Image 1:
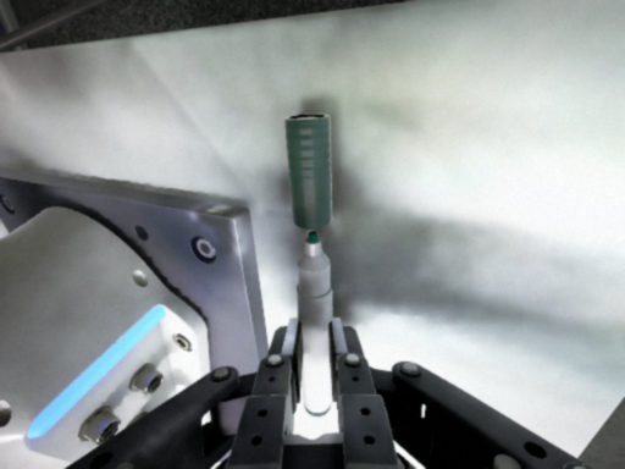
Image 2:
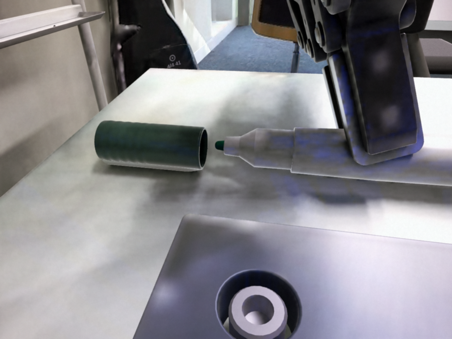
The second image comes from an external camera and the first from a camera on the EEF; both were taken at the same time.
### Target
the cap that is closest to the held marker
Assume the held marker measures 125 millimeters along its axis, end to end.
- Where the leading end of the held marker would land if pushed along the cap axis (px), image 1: [312, 222]
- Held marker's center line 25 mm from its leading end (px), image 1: [313, 278]
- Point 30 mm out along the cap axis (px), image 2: [279, 154]
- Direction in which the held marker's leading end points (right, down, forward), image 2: [-0.98, -0.08, 0.16]
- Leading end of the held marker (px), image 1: [312, 231]
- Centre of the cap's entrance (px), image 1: [312, 220]

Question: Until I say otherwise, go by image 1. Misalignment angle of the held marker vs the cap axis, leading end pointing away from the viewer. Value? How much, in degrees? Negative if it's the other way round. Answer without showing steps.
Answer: 1

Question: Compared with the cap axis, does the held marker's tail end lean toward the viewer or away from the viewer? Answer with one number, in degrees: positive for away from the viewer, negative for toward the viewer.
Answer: -1
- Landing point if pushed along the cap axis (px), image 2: [203, 144]
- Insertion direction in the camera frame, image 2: [-0.99, -0.09, 0.13]
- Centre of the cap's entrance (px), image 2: [203, 148]

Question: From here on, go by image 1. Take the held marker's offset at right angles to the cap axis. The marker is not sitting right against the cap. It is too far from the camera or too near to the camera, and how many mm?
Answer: Too near to the camera, by 1.7 mm.
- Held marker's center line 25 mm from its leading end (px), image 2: [278, 149]
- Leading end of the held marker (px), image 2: [215, 145]
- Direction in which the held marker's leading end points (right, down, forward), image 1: [-0.02, -0.88, -0.47]

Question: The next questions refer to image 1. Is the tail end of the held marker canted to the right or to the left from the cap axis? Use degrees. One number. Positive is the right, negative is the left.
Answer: -1

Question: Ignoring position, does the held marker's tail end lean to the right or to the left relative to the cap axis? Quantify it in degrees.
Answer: 1° left
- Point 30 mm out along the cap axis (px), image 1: [315, 276]

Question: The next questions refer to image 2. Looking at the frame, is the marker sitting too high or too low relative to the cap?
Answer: Too high

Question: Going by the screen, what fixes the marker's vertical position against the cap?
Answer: Bring it lower
